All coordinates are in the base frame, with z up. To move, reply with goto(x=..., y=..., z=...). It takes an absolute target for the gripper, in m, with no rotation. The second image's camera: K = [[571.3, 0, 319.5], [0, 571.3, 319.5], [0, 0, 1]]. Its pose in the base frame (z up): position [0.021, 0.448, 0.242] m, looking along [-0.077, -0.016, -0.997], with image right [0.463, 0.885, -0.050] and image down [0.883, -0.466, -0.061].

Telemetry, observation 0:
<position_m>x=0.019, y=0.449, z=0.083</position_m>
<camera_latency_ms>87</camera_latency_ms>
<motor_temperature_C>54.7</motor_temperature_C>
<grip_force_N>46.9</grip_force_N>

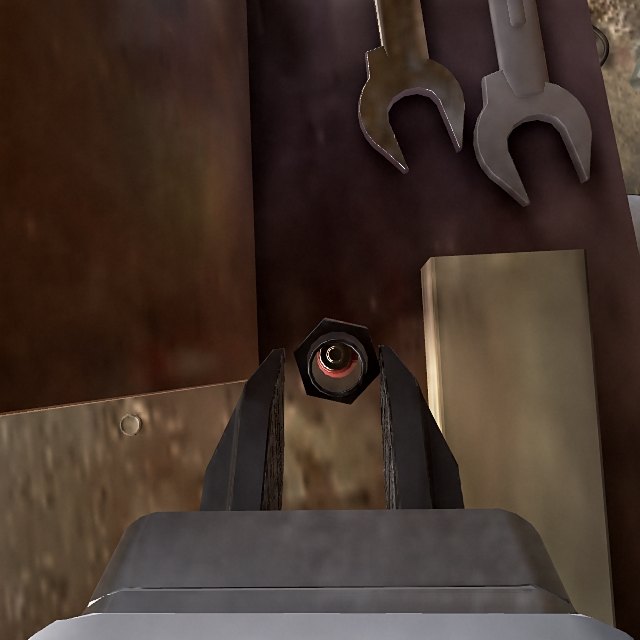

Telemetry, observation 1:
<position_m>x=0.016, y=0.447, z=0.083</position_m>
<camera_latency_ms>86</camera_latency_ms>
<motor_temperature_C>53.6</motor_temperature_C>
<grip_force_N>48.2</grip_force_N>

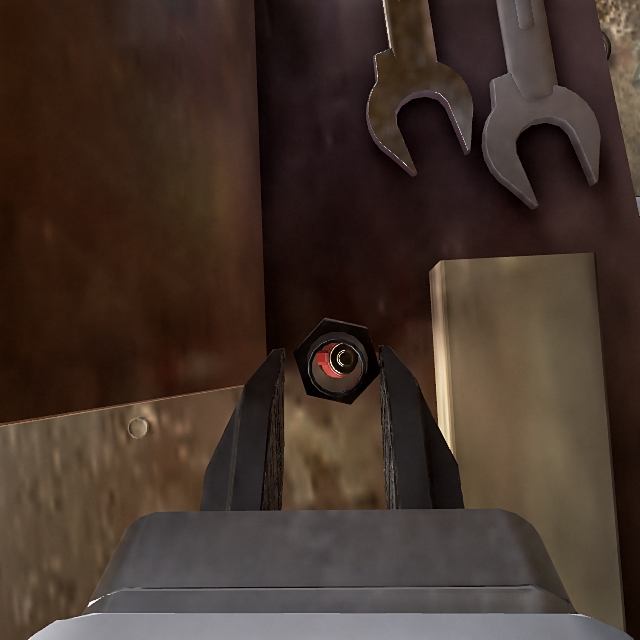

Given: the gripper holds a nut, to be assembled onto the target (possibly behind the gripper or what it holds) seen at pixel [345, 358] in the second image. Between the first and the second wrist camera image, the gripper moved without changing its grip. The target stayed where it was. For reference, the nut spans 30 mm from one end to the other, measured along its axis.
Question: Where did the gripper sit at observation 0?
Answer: x=0.019, y=0.449, z=0.083

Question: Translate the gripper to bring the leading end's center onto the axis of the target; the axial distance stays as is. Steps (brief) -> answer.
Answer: Now at x=0.016, y=0.447, z=0.083
Move by x=0.002, y=0.002, z=0.000
x: 0.016 + 0.002 = 0.018
y: 0.447 + 0.002 = 0.449
z: 0.083 + 0.000 = 0.083
=> goto(x=0.018, y=0.449, z=0.083)

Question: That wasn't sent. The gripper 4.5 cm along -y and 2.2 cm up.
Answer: goto(x=0.016, y=0.402, z=0.105)
